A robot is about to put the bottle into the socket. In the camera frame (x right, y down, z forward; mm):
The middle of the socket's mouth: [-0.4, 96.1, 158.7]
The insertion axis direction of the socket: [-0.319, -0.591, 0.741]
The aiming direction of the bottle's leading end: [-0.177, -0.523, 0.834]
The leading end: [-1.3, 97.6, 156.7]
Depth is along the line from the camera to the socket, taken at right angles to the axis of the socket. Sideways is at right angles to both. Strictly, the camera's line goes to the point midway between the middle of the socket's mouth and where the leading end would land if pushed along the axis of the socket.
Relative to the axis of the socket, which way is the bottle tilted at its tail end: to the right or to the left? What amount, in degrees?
8 degrees left

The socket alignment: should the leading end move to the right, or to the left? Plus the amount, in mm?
1.6 mm right

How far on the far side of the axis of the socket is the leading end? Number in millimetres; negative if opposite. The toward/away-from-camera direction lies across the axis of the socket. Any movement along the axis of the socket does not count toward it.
-0.2

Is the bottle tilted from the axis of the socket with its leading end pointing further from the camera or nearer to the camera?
Further
